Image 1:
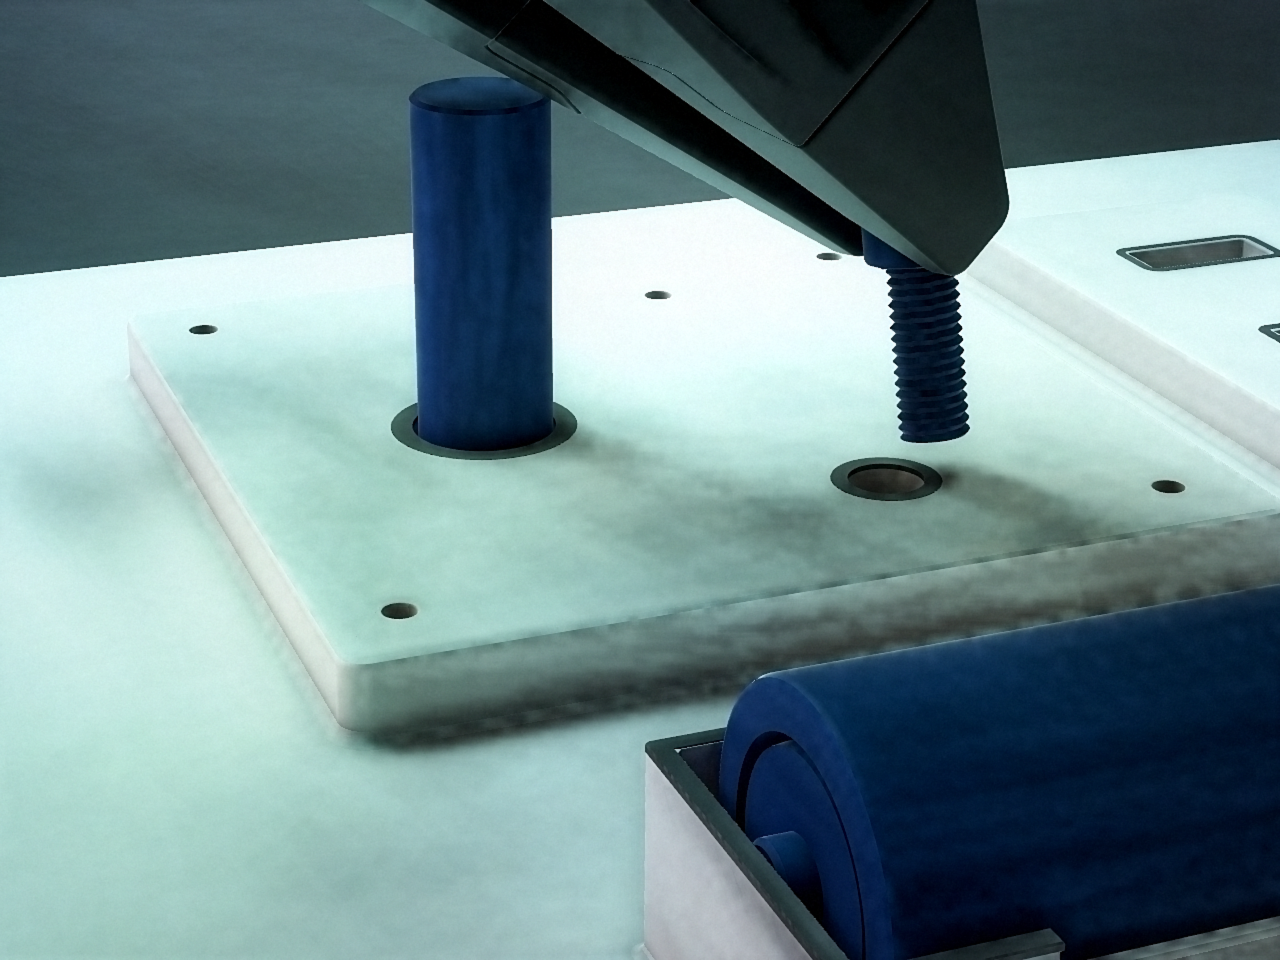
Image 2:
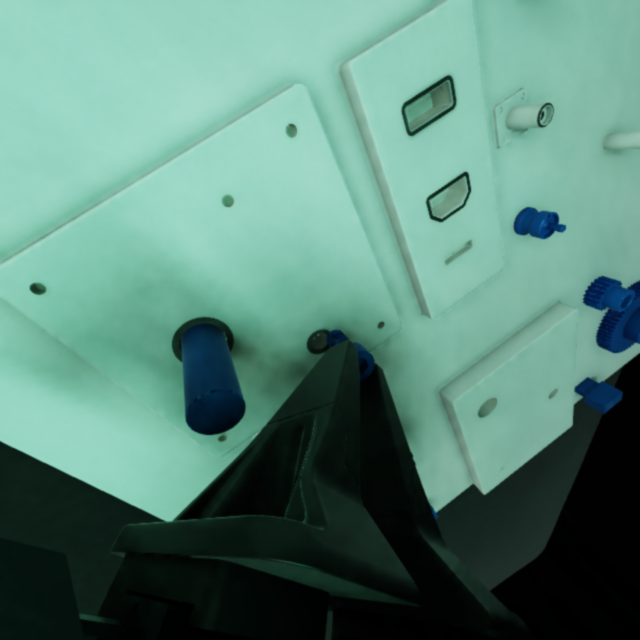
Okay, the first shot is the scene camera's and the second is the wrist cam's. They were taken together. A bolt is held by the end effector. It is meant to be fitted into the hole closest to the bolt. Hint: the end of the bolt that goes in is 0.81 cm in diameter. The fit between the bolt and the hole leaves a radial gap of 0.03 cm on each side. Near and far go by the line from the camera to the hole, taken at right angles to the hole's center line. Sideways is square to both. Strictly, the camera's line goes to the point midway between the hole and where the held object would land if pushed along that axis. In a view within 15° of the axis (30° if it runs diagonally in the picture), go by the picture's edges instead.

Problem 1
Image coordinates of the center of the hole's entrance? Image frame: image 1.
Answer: [886, 478]

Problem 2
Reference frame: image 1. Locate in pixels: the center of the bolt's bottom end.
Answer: [934, 434]

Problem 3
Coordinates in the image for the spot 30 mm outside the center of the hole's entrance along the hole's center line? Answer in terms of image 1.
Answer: [898, 225]

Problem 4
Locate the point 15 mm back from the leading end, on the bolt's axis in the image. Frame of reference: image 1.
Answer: [924, 305]

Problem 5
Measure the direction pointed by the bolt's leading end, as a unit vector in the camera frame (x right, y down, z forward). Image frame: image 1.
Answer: [0.10, 0.97, 0.24]

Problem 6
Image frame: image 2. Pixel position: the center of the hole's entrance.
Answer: [320, 342]

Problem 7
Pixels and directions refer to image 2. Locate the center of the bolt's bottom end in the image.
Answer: [334, 337]

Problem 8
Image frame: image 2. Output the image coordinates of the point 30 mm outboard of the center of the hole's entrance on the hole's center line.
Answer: [350, 381]

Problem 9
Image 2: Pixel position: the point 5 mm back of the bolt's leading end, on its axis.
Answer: [338, 341]

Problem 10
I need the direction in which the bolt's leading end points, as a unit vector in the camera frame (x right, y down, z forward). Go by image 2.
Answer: [-0.26, -0.32, 0.91]

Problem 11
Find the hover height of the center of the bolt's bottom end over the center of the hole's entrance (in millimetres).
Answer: 4.3 mm

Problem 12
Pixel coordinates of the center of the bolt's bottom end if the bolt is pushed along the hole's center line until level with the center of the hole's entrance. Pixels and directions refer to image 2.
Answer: [330, 333]

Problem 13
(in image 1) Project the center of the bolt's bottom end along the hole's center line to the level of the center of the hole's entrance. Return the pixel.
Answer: [932, 468]

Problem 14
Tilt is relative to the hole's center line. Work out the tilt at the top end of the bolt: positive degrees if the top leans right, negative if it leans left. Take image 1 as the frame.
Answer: -7°

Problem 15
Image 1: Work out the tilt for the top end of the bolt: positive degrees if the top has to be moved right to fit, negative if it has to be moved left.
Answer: +7°

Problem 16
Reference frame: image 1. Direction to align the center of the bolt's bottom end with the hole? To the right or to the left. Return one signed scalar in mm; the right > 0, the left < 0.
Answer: -5.2

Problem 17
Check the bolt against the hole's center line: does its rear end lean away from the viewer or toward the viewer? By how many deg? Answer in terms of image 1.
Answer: Away, 8°

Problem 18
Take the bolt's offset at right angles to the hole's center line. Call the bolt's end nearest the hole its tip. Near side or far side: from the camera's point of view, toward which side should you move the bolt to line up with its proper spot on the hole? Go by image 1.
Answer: Near side
